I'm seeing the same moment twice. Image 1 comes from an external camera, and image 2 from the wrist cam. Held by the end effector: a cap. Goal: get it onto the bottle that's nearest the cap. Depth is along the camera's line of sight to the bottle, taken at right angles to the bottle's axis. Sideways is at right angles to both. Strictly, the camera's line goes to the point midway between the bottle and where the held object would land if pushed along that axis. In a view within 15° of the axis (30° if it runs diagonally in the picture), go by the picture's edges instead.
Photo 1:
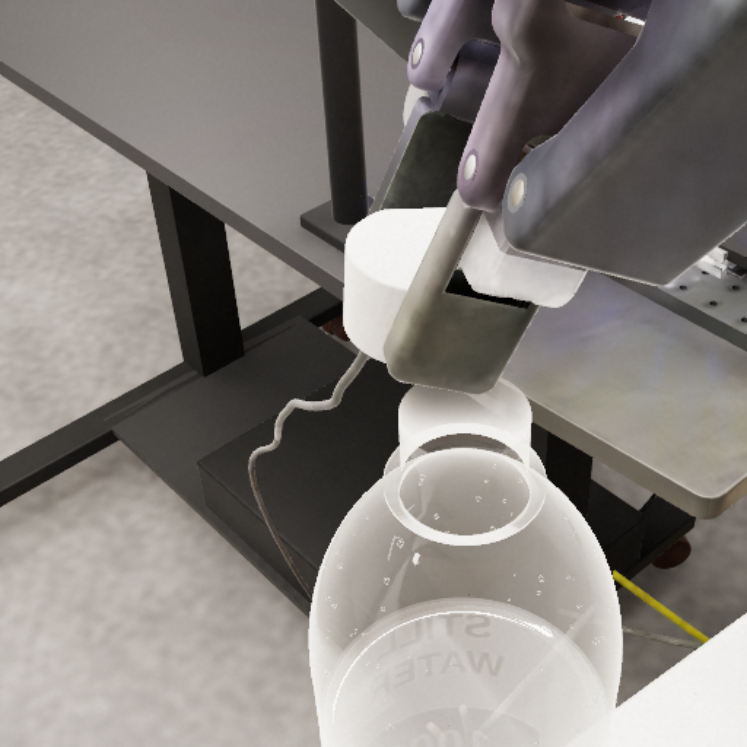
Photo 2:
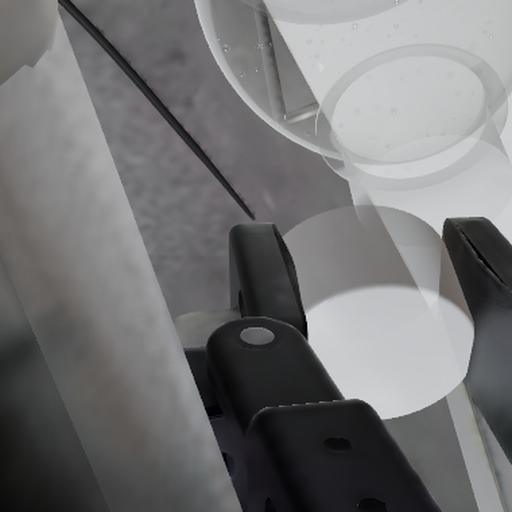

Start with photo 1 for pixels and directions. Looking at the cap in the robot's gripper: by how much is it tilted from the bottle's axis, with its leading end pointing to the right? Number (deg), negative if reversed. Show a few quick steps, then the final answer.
Leading end at (419, 321)
10 mm back along its center line: (422, 279)
If it were straight, that would be at (418, 279)
The difference has a component of 4.5 px to the right
At about 5.29 px/mm, that's 4.5 / 5.29 = 0.9 mm
Its tail end leans asin(0.9 / 10) = 5° that way, so its leading end points to the left
So: -5
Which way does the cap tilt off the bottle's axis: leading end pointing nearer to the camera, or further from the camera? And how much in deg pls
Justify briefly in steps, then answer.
If it were straight, the cap would be seen about 52° from end-on
It's seen about 53° from end-on
Its tail end leans 53 - 52 = 1° further from the camera, so its leading end points nearer to the camera
So: Nearer, 1 degree
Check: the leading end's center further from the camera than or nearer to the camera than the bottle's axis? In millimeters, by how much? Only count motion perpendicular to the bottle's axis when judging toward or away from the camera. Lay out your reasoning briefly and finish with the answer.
Photo 1: leading end at (419, 321), bottle at (464, 476)
Photo 2: leading end at (354, 276), bottle at (411, 125)
Let g be the gap along the axis, d the offset away from photo 1's camera, and s the offset to the right in photo 1
s ≈ -8.5 mm
In photo 1 it looks 30.1 mm out along the axis: 0.7 g + 0.72 d + 0.02 s = 30.1
In photo 2 it looks 20.5 mm out along the axis: 0.68 g - 0.4 d - 0.62 s = 20.5
Solving: g = 30.0 mm, d = 12.9 mm
So: Further, 12.9 mm
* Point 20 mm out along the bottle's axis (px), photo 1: (464, 403)
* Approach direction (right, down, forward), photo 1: [0.05, 0.76, 0.65]
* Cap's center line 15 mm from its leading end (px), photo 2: (372, 344)
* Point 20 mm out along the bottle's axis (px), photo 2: (437, 204)
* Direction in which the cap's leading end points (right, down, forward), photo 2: [0.05, -0.60, 0.80]
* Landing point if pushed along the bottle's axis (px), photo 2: (326, 152)
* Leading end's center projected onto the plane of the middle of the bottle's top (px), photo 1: (422, 433)
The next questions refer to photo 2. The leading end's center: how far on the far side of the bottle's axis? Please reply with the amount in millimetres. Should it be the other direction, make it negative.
1.1
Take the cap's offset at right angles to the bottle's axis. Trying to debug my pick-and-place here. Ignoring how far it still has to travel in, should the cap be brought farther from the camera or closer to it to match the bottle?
Closer
